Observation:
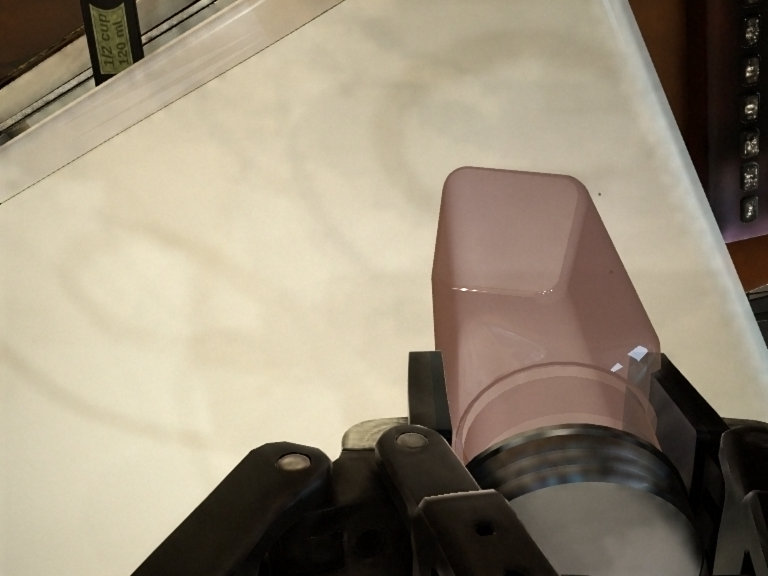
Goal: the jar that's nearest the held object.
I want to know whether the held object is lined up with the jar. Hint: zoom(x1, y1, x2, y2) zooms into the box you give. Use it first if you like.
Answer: zoom(308, 116, 768, 576)
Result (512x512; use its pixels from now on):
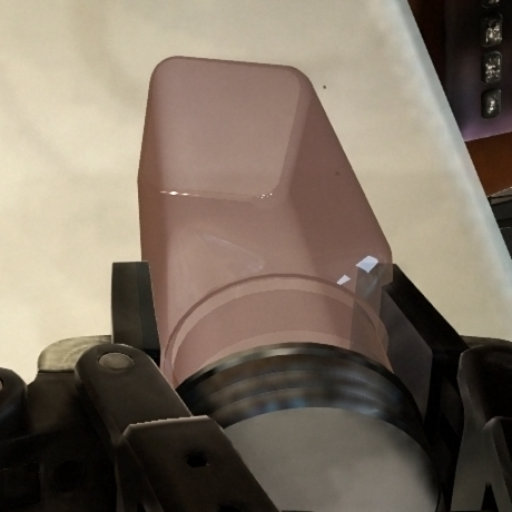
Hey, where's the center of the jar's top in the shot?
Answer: [288, 418]
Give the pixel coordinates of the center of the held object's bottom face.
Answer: [282, 446]
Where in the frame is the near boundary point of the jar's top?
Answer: [273, 332]
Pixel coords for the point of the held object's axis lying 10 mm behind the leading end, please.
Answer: [293, 496]
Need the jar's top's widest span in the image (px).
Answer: 226 px
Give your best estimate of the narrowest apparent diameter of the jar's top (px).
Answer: 161 px
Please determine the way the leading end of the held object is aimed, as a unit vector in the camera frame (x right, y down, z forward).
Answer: [0.03, -0.51, 0.86]
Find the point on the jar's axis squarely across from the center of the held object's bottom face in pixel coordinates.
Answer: [293, 443]
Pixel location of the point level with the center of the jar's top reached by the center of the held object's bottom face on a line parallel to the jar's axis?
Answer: [278, 421]
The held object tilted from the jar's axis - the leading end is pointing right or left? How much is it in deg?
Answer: left, 2 degrees
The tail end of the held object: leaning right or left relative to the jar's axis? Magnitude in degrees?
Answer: right, 2 degrees
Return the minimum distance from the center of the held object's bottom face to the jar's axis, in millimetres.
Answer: 1.9 mm
